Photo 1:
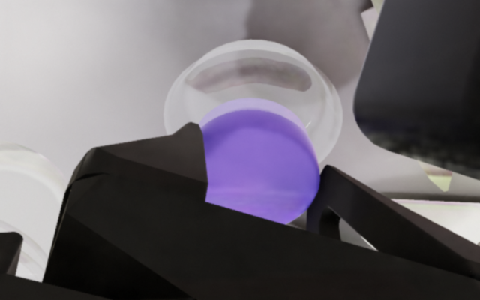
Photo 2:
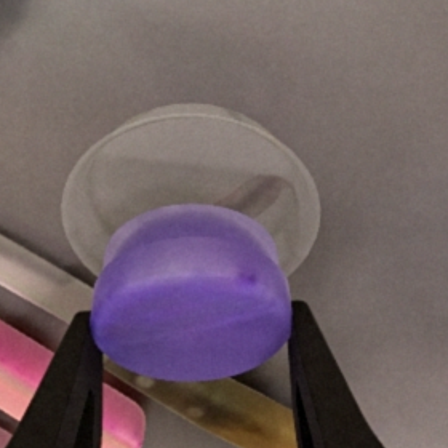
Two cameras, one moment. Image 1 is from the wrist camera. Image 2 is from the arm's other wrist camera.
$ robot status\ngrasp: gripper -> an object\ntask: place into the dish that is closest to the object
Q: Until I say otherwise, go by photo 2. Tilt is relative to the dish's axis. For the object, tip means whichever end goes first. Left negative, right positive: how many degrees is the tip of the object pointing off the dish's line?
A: -2.0°
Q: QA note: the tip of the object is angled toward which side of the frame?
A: Left
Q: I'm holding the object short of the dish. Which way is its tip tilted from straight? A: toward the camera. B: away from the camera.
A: A
